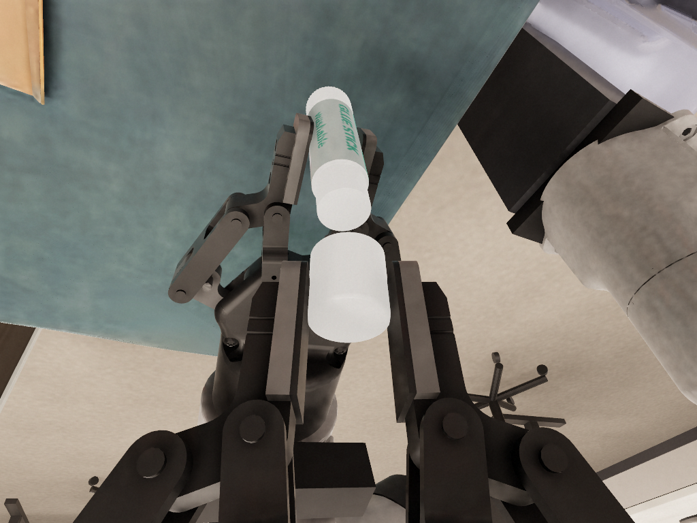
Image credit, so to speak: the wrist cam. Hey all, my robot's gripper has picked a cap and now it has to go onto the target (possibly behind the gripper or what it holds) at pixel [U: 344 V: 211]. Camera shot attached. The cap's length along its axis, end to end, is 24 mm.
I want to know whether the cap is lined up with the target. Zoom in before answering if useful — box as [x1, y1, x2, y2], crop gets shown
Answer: [220, 100, 500, 380]
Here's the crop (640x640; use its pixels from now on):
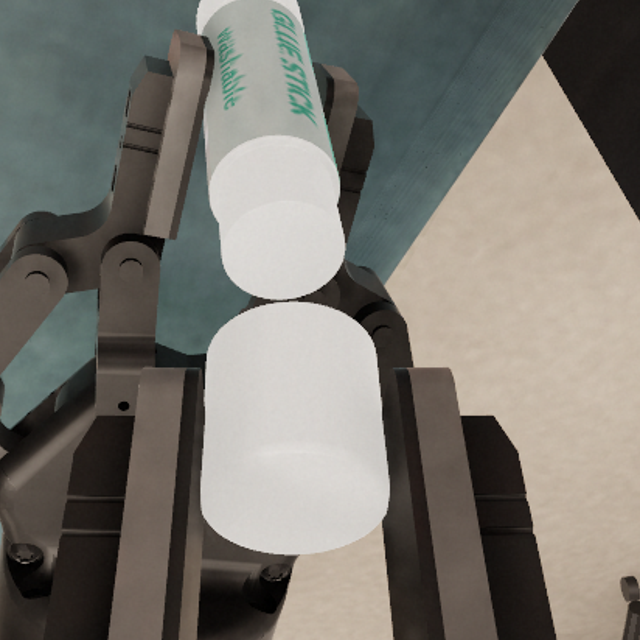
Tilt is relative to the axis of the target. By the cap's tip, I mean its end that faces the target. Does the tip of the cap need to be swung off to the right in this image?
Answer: No.
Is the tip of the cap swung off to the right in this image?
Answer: Yes.
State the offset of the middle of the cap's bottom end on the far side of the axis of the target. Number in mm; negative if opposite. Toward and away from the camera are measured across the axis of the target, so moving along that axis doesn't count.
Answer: -3.9
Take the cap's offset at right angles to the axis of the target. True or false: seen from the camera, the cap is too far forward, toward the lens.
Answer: True
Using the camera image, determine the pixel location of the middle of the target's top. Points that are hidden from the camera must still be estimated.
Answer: (284, 253)
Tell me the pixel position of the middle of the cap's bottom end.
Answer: (291, 362)
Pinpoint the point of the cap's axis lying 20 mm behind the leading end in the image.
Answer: (294, 480)
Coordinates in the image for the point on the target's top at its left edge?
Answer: (221, 263)
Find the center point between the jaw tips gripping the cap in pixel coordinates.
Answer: (295, 455)
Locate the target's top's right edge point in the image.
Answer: (346, 244)
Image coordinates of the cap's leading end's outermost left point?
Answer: (207, 369)
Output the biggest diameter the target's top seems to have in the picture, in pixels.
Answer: 124 px
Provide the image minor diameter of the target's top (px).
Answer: 96 px
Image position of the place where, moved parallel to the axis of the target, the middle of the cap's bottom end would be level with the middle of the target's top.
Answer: (273, 235)
